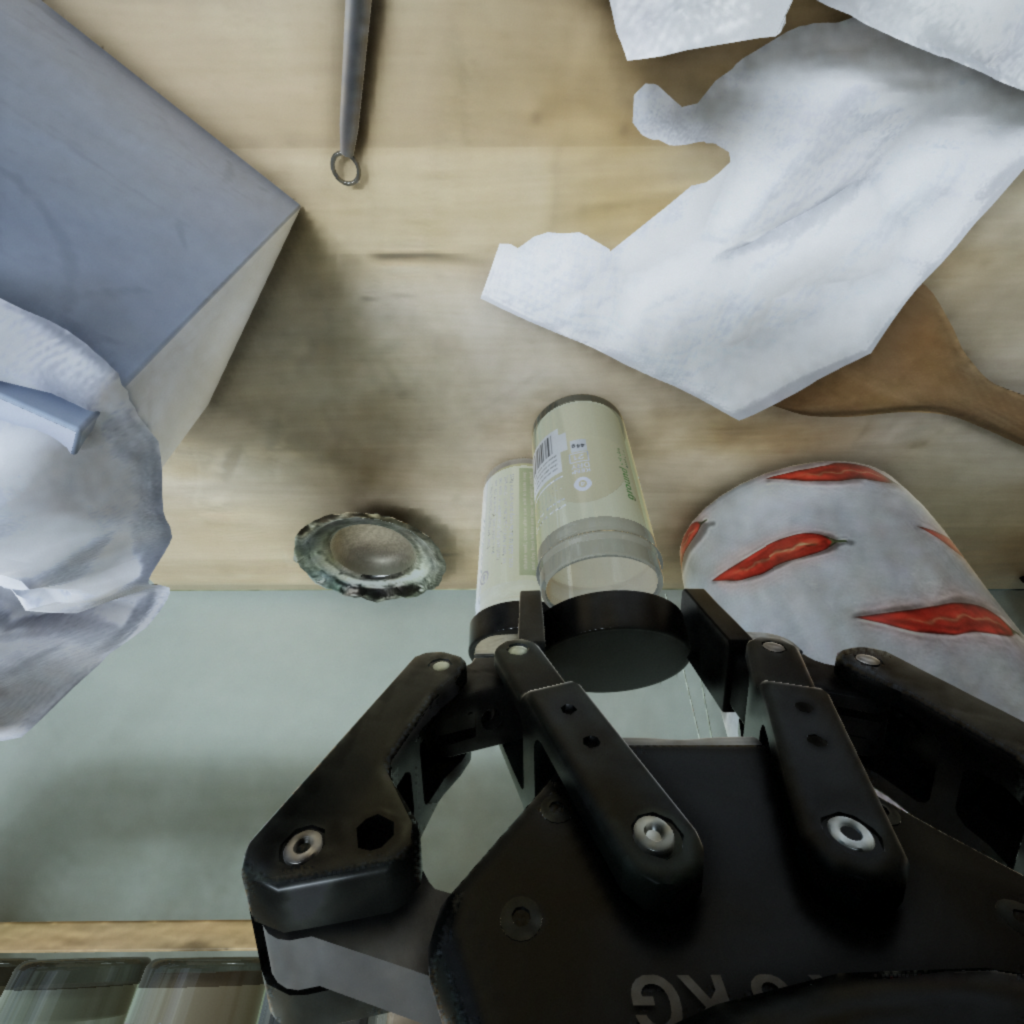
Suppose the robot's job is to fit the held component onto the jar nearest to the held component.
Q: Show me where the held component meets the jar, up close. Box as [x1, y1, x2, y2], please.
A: [480, 450, 750, 720]
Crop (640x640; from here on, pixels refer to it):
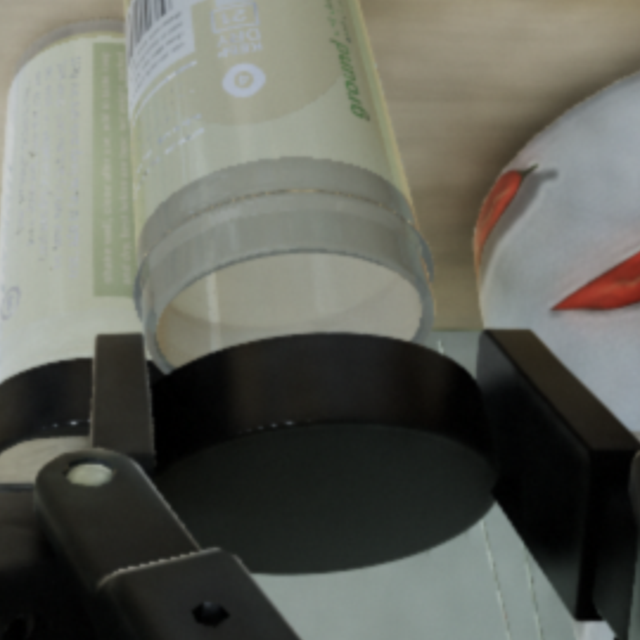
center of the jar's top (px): (288, 333)
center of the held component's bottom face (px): (301, 425)
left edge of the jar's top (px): (144, 350)
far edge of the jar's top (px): (298, 404)
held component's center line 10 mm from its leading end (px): (310, 489)
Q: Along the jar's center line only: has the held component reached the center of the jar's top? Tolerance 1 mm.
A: no
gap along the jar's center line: 18 mm
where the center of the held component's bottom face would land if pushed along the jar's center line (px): (285, 321)
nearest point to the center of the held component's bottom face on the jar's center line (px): (303, 437)
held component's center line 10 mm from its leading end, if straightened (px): (310, 489)
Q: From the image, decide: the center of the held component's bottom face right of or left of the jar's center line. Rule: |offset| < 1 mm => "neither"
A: neither
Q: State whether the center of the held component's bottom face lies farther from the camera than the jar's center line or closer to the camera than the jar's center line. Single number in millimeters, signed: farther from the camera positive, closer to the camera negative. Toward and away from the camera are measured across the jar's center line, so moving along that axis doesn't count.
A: -4
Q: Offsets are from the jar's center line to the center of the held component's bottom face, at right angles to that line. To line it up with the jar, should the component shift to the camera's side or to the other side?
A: the other side
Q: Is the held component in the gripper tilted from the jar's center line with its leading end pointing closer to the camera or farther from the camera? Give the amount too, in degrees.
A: closer, 1°
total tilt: 1°
